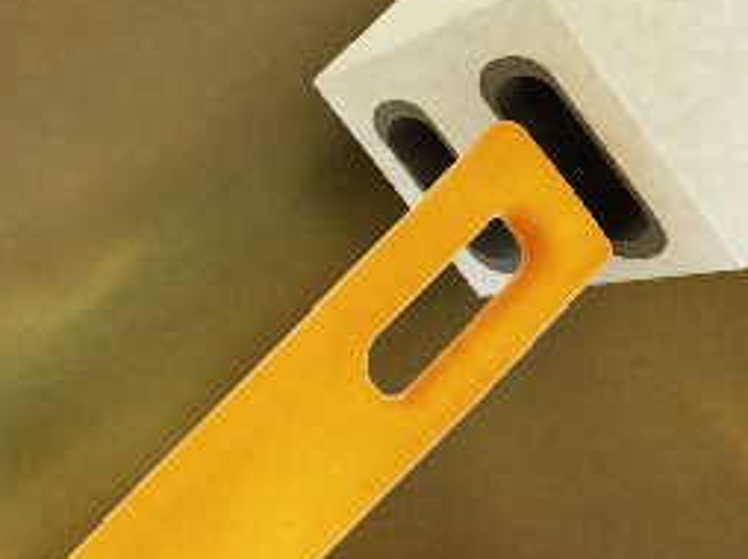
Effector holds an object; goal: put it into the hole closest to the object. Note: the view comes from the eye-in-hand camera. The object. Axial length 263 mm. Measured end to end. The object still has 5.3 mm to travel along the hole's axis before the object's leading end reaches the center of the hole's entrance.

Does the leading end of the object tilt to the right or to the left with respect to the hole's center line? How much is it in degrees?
1 deg left
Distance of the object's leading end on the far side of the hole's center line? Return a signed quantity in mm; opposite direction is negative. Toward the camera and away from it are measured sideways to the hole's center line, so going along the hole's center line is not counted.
-3.3
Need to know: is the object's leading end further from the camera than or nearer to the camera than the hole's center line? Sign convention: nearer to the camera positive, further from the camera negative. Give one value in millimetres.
3.3
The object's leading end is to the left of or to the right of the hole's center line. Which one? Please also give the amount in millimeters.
0.8 mm right
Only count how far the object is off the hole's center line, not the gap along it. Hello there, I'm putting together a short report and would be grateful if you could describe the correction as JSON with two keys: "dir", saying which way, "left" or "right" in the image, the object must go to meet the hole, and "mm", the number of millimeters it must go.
{"dir": "left", "mm": 0.8}
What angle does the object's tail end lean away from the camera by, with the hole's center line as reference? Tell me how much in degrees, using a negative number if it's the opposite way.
-1
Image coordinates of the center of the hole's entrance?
[571, 161]
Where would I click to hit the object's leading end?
[559, 184]
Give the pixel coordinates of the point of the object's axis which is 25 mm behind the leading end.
[418, 332]
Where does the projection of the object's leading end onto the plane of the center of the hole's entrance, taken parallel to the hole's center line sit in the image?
[588, 153]
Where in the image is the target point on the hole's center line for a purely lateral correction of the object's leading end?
[542, 190]
